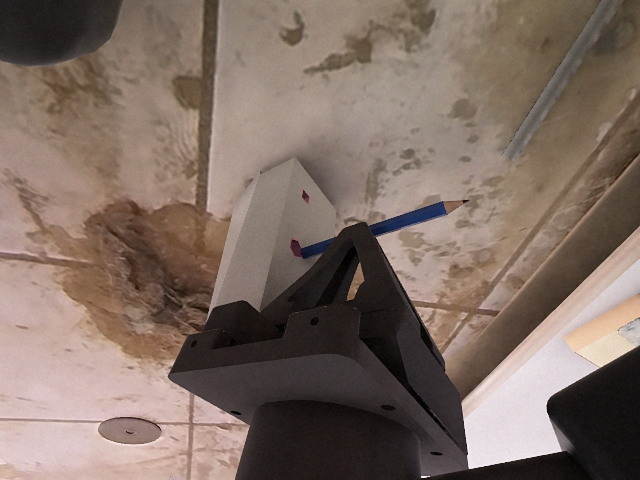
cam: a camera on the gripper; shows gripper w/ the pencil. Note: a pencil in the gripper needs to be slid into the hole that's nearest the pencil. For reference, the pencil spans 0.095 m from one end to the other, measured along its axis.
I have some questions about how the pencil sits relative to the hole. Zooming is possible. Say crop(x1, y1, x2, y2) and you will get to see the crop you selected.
crop(260, 200, 360, 300)
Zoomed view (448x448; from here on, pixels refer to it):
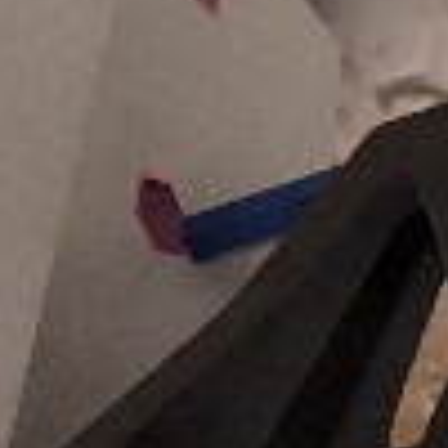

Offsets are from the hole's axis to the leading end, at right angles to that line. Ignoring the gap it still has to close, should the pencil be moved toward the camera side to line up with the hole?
Yes

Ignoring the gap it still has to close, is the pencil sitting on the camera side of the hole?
No

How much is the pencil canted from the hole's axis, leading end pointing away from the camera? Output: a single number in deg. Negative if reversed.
+1

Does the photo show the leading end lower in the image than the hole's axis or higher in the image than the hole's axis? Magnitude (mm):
4.5 mm lower

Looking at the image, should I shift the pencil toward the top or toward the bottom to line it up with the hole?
Shift it toward the top of the image.

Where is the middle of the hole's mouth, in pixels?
(162, 216)

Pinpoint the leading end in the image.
(195, 241)

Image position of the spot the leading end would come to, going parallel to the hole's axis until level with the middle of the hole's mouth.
(184, 244)

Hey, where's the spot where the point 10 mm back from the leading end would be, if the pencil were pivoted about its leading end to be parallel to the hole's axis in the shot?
(258, 220)

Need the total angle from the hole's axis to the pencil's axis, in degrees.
1
